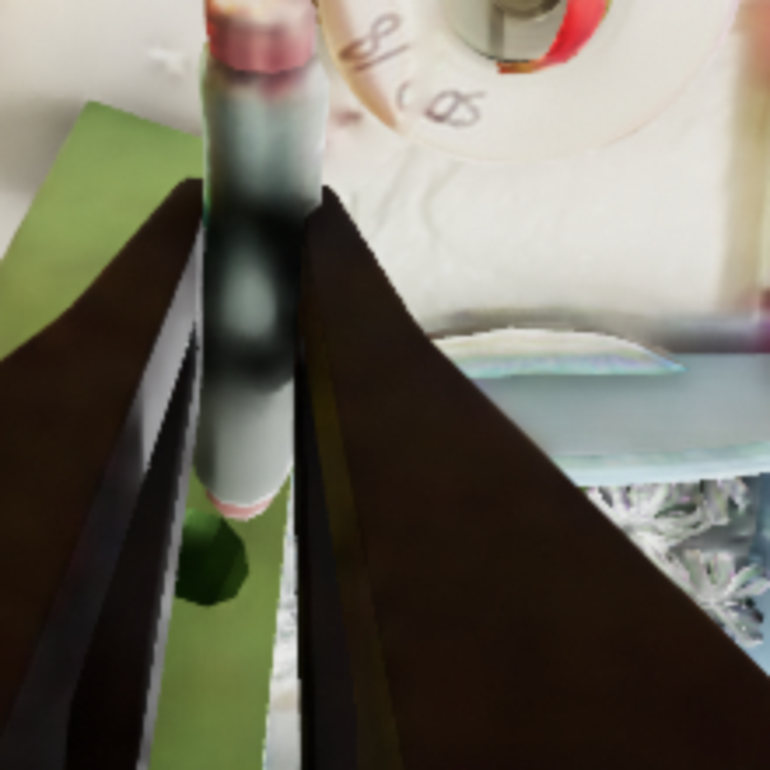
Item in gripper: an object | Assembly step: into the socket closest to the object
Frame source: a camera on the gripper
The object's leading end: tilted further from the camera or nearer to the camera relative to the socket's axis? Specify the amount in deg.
9° further
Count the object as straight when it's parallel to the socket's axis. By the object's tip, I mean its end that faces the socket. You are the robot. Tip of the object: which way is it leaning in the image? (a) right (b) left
a
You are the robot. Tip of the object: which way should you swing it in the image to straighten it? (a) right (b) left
b
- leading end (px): (239, 498)
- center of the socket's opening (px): (200, 555)
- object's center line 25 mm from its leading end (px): (246, 349)
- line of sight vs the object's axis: 35°
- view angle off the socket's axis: 39°
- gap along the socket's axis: 11 mm
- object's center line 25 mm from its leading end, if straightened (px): (307, 346)
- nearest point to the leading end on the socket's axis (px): (226, 496)
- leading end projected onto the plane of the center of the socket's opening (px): (213, 557)
